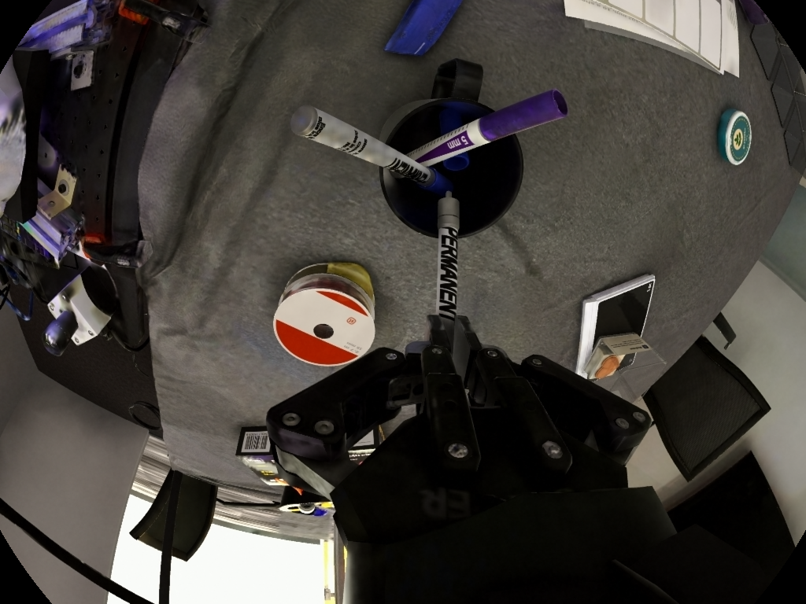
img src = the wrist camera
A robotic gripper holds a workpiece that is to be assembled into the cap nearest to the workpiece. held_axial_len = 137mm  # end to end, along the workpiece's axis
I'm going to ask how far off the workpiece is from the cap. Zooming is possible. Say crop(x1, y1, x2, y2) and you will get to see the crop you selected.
crop(410, 130, 530, 250)
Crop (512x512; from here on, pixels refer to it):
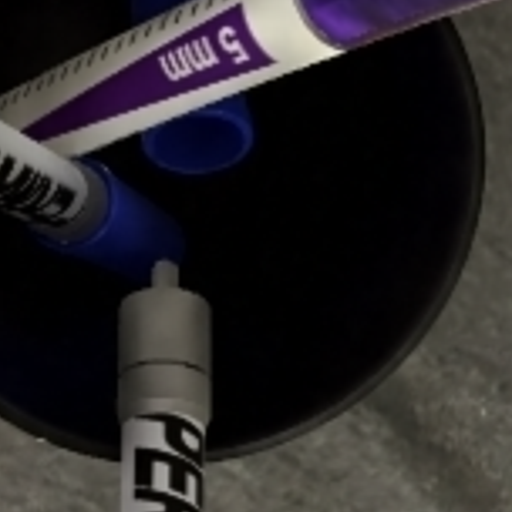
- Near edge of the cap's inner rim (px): [195, 115]
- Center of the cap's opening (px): [198, 143]
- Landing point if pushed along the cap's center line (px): [152, 141]
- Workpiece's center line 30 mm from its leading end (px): [163, 451]
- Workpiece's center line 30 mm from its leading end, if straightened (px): [182, 448]
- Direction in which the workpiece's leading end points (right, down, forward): [0.06, -0.98, 0.17]
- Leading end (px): [165, 261]
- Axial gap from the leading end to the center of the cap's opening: 22.1 mm
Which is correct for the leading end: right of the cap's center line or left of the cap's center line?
Left
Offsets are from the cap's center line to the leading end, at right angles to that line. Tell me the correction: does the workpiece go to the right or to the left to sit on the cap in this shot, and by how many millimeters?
To the right, 6.9 millimeters
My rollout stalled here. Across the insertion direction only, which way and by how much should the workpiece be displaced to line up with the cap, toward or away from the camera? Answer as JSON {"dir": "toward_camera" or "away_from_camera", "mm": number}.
{"dir": "away_from_camera", "mm": 1.5}
